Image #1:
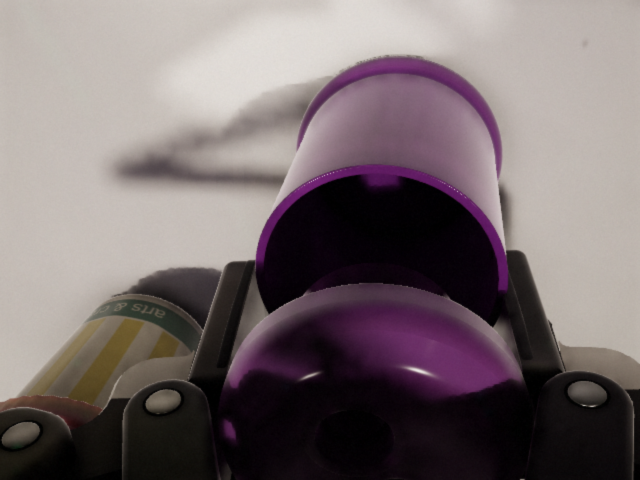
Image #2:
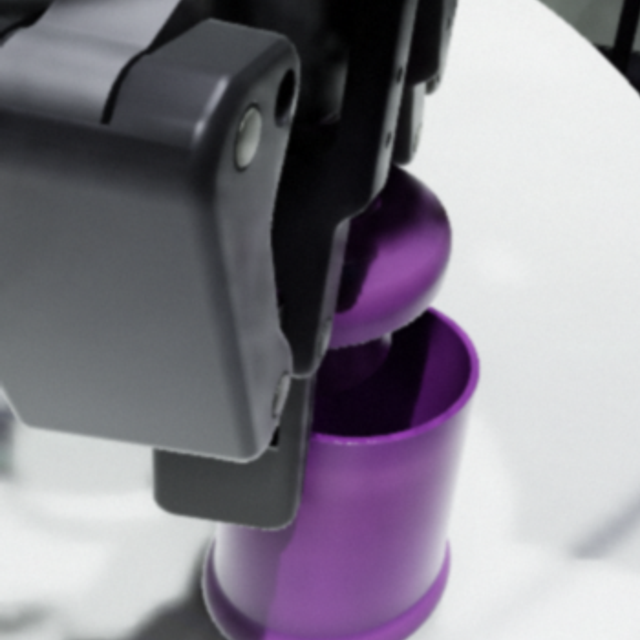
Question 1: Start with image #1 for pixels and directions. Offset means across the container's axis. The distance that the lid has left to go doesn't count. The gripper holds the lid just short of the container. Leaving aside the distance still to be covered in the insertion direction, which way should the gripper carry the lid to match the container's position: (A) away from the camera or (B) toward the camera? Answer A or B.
B

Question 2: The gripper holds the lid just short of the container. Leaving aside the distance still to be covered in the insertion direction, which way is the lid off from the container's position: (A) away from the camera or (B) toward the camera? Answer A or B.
A

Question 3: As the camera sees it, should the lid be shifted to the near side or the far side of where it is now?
the near side

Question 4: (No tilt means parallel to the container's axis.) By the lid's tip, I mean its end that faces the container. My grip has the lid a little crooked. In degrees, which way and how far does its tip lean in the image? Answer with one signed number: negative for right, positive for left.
4°

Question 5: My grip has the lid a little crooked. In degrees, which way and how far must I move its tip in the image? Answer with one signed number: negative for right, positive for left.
-4°

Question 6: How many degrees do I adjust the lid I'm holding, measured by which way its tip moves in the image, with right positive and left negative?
4°
